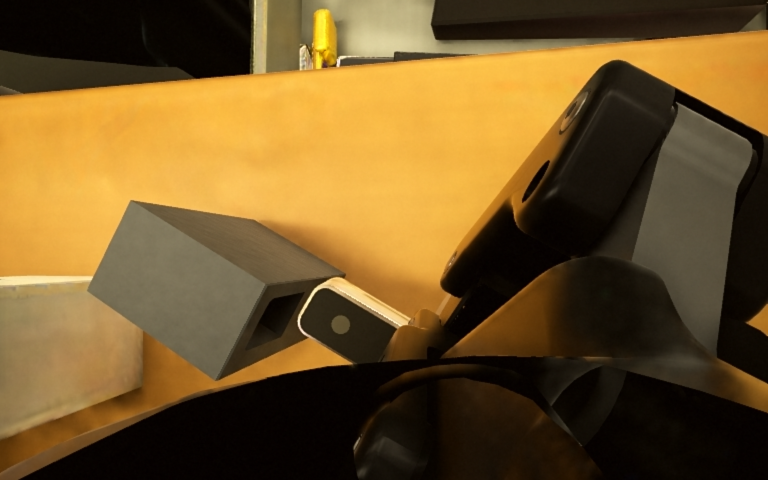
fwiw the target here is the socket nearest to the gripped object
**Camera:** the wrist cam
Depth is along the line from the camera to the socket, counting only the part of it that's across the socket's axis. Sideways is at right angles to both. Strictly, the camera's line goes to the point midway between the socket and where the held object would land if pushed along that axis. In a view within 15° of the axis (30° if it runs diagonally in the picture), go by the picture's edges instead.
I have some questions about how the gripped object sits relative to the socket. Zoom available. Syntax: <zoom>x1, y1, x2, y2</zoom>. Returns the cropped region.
<zoom>200, 180, 430, 410</zoom>
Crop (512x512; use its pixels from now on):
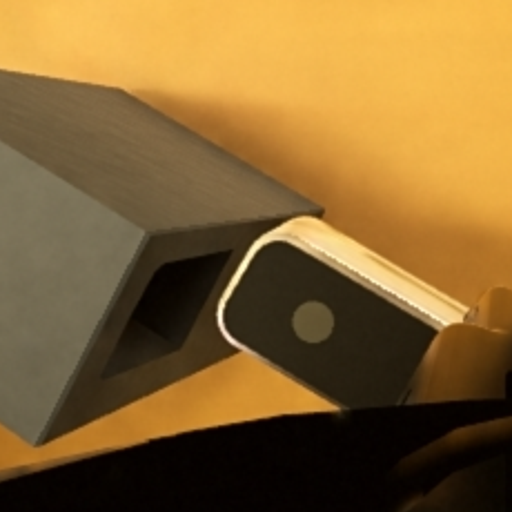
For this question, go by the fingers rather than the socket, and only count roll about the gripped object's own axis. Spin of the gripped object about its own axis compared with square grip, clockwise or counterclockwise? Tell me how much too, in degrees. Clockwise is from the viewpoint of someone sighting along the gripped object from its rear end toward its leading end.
2 degrees clockwise
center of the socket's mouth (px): (170, 310)
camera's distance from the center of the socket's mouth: 15.3 cm
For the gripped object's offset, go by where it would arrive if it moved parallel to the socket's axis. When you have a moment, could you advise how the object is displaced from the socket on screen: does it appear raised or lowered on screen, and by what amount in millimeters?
Raised, 12 mm
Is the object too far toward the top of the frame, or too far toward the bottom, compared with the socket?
Too far toward the top
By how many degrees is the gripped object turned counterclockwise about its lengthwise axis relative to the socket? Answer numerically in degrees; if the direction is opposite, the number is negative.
-3
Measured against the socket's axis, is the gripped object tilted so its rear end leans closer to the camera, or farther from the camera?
farther
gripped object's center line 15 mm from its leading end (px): (339, 314)
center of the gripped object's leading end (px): (251, 261)
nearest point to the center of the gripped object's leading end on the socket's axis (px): (210, 336)
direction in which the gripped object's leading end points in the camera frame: [-0.86, -0.51, 0.04]
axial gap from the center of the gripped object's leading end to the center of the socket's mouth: 7 mm
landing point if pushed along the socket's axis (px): (210, 236)
